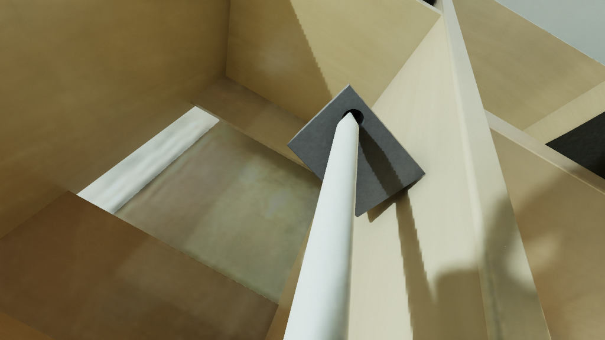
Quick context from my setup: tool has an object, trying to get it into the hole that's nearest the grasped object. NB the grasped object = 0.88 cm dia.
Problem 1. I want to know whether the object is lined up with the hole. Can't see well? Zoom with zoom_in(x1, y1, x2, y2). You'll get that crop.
zoom_in(300, 60, 400, 160)
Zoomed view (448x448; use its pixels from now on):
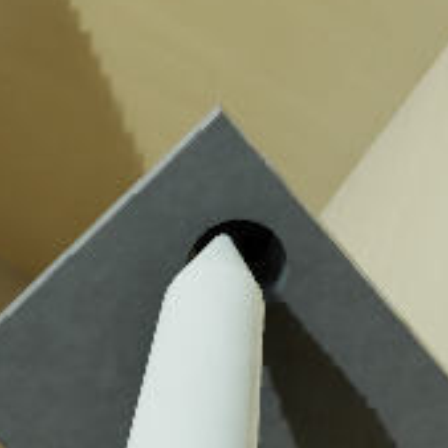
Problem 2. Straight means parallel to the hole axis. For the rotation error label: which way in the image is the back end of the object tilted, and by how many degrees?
Left, 2°
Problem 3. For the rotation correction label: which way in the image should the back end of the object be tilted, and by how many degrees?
Right, 2°
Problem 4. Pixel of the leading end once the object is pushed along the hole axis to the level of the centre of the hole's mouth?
(222,239)
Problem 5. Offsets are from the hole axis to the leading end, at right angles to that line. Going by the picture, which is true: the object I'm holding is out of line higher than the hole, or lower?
higher
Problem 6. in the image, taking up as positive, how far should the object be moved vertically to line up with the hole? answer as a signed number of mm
-3 mm
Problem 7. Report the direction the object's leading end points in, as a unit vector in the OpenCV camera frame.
[0.22, -0.56, 0.80]
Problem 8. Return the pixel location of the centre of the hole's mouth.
(236,270)
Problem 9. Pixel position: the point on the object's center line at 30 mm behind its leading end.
(202,375)
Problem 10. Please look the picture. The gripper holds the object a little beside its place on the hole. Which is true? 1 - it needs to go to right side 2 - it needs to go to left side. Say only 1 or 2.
1
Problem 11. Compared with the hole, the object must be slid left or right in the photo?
Right
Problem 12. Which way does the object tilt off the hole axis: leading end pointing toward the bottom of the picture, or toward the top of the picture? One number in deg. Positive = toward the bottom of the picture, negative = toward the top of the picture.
-12
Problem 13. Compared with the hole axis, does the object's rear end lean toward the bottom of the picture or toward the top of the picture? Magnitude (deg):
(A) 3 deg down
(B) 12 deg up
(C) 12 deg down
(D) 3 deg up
C
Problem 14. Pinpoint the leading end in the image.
(222,241)
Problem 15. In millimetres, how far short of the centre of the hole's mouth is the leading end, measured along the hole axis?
Can't tell exactly from nearly end-on: probably 0 to 9 mm. A look from the side would help.
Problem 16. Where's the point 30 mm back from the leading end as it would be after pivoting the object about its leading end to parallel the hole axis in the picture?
(225,301)
